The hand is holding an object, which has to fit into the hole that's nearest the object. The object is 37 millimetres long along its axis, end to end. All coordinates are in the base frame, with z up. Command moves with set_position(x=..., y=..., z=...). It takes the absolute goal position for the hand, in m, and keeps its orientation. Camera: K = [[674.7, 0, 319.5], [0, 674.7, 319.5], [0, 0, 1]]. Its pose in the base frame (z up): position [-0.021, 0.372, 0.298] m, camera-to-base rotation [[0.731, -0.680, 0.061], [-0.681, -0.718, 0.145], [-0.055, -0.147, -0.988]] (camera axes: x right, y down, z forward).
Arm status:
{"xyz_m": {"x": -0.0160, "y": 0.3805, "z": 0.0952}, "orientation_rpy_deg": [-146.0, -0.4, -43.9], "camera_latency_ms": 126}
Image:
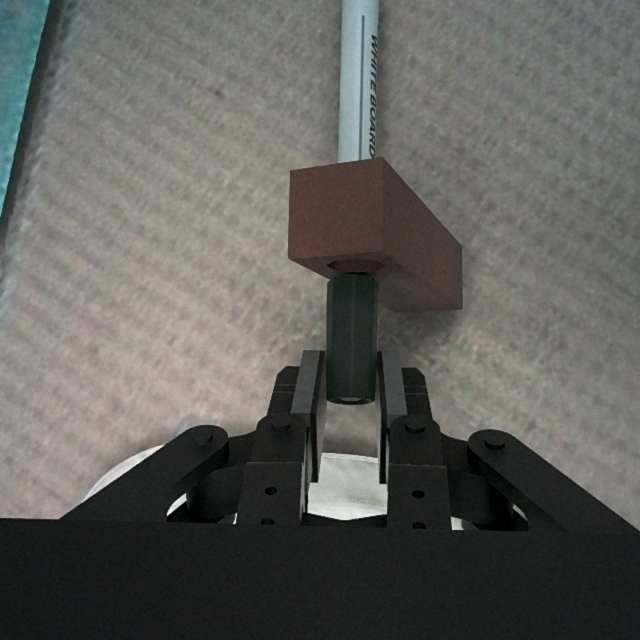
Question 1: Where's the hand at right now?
{"x": -0.0160, "y": 0.3805, "z": 0.0952}
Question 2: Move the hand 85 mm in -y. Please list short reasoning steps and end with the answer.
Now at {"x": -0.0160, "y": 0.3805, "z": 0.0952}
Move by {"x": 0.0000, "y": -0.0850, "z": 0.0000}
x: -0.0160 + 0.0000 = -0.0160
y: 0.3805 - 0.0850 = 0.2955
z: 0.0952 + 0.0000 = 0.0952
Answer: set_position(x=-0.0160, y=0.2955, z=0.0952)
